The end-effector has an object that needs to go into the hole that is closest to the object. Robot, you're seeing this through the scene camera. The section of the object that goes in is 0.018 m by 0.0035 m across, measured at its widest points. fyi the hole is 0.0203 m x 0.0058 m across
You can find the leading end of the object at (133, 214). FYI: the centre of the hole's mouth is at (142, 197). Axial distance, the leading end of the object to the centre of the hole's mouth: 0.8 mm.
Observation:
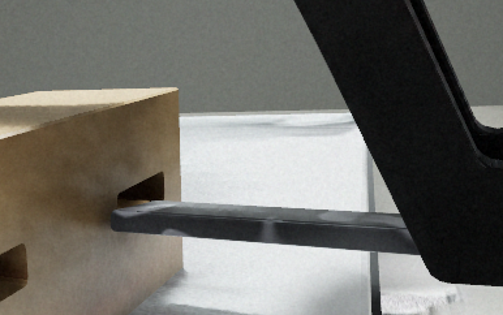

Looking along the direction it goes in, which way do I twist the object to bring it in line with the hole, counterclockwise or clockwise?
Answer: Twist it 8° counterclockwise.
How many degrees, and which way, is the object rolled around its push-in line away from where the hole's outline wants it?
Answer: 8° clockwise.
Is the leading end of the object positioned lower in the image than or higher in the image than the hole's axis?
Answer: lower
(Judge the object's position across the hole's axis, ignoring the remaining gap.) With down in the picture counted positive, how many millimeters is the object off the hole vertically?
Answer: 3 mm
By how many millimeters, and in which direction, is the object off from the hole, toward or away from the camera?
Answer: 5 mm toward the camera
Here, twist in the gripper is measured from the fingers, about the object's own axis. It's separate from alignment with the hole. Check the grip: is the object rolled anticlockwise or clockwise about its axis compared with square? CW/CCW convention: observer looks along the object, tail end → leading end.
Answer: clockwise
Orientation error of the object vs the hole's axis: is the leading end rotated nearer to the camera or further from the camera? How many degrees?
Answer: nearer, 1 degree
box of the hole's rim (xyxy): [116, 170, 164, 229]
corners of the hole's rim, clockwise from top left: (116, 194), (163, 170), (164, 200), (118, 229)
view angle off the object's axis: 67 degrees
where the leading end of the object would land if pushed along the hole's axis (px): (128, 214)
